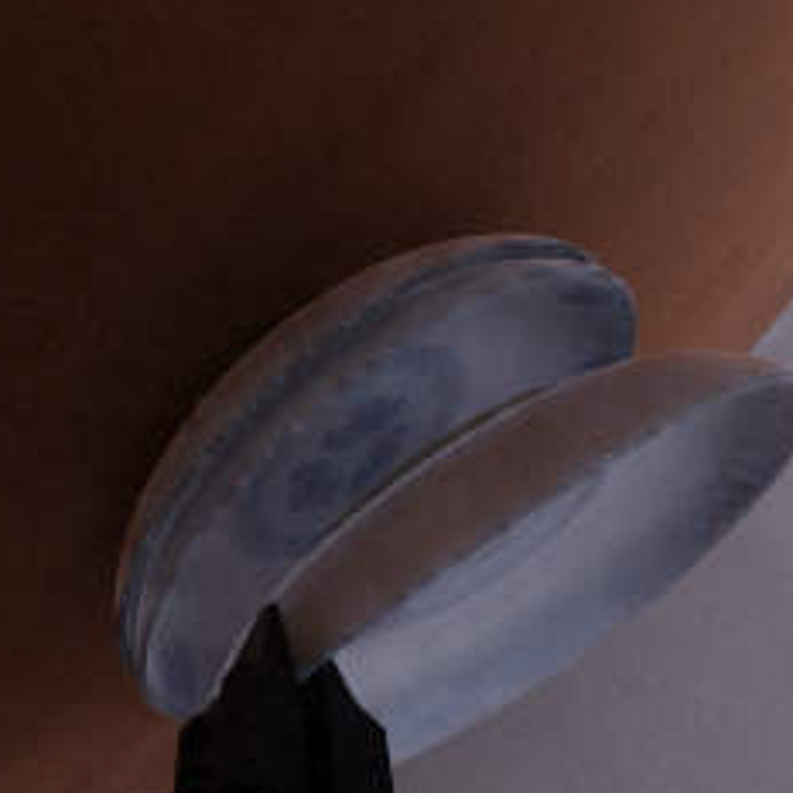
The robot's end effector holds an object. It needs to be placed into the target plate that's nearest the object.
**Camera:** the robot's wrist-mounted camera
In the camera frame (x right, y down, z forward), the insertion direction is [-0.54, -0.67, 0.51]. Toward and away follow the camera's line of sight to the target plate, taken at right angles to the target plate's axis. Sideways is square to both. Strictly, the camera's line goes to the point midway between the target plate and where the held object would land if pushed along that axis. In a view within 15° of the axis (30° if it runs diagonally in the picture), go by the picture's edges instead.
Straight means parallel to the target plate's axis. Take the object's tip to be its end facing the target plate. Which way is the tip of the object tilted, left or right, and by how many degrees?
Right, 8 degrees
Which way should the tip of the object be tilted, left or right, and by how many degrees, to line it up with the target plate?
Left, 8 degrees
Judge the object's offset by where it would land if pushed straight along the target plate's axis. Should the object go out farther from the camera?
Yes
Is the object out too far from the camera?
No
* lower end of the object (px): (463, 524)
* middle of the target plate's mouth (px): (419, 530)
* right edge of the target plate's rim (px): (634, 327)
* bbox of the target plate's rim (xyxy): [148, 274, 633, 720]
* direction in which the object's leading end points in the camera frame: [-0.43, -0.75, 0.51]
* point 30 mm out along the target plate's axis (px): (478, 598)
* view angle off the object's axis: 71 deg
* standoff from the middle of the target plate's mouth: 15 mm
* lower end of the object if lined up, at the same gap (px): (447, 563)
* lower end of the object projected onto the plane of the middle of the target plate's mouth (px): (432, 490)
